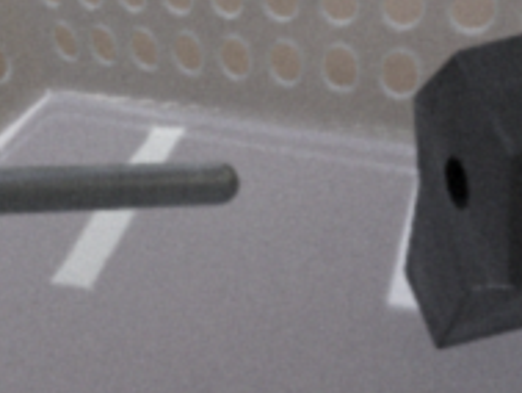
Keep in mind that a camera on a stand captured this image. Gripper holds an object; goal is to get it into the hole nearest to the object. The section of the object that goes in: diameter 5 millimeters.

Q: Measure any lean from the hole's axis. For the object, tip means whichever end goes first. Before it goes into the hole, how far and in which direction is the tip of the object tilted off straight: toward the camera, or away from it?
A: 13° away from the camera

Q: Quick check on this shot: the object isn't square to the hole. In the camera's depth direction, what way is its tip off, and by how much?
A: Away from the camera, 13°

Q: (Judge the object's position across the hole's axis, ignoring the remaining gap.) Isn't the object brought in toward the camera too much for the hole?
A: No

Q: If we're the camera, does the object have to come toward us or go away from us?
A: toward us

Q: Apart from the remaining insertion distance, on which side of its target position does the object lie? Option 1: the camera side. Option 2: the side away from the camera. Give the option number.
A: 2

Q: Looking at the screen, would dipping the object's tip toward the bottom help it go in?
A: No

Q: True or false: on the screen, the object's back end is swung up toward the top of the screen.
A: True

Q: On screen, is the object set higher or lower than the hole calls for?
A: higher
